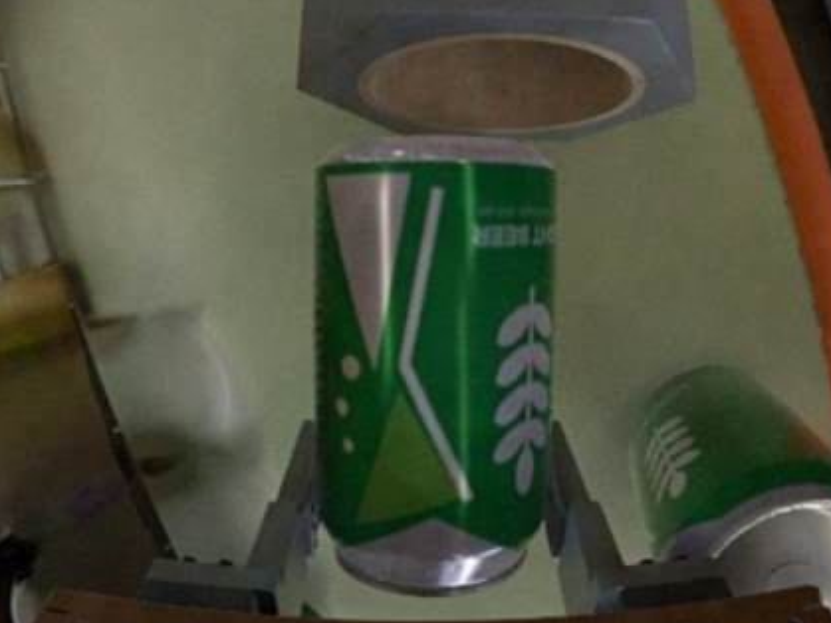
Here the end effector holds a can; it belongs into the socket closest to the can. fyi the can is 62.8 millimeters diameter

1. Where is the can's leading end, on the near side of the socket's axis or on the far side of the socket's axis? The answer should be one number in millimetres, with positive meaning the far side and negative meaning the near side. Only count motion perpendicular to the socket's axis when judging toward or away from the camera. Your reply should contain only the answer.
9.8
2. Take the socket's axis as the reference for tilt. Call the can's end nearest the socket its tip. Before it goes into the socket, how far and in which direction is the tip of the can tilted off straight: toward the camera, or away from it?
10° toward the camera
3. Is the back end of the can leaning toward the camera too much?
No
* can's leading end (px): (435, 145)
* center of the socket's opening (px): (501, 92)
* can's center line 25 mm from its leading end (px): (434, 242)
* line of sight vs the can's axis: 85 degrees
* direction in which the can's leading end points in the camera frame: [0.01, -1.00, -0.05]
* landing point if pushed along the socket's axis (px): (436, 104)
